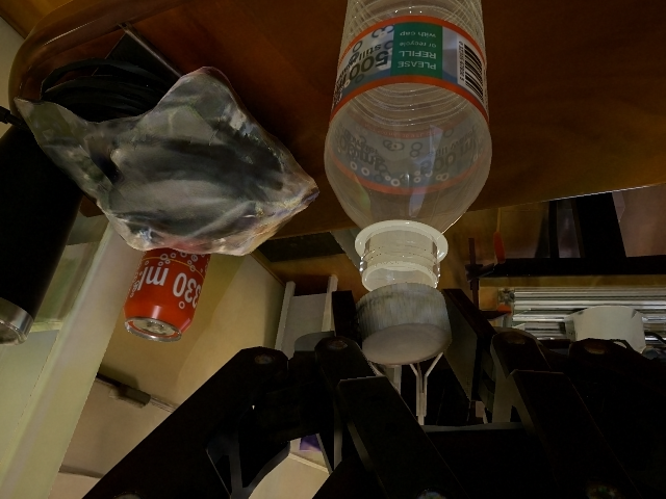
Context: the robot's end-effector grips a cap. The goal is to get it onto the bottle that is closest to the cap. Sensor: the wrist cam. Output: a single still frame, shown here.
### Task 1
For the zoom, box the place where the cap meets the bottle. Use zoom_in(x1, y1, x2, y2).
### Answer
zoom_in(300, 260, 450, 410)
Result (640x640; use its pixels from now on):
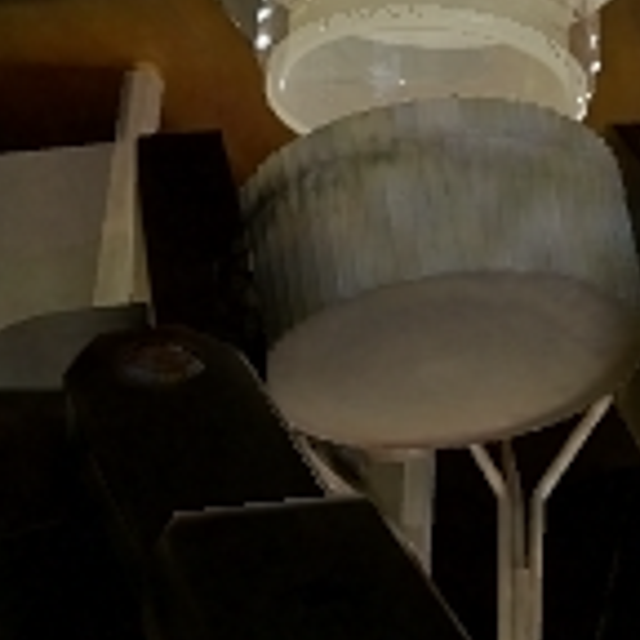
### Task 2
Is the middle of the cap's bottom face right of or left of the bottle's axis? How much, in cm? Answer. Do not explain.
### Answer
0.0 cm
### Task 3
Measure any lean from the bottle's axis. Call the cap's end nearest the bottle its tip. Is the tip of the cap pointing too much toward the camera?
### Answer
No
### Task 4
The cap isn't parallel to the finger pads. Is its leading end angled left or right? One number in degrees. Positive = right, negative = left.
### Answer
-1
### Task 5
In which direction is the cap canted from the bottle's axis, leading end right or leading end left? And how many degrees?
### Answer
left, 11°
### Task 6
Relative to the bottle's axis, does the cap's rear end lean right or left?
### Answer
right
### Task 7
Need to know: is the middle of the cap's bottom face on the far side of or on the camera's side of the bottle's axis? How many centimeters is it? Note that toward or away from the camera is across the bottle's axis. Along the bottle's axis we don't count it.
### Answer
far side, 0.5 cm
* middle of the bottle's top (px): (424, 100)
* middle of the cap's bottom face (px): (424, 200)
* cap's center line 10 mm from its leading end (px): (444, 313)
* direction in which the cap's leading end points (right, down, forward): [-0.07, -0.78, 0.62]
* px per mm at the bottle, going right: 12.9
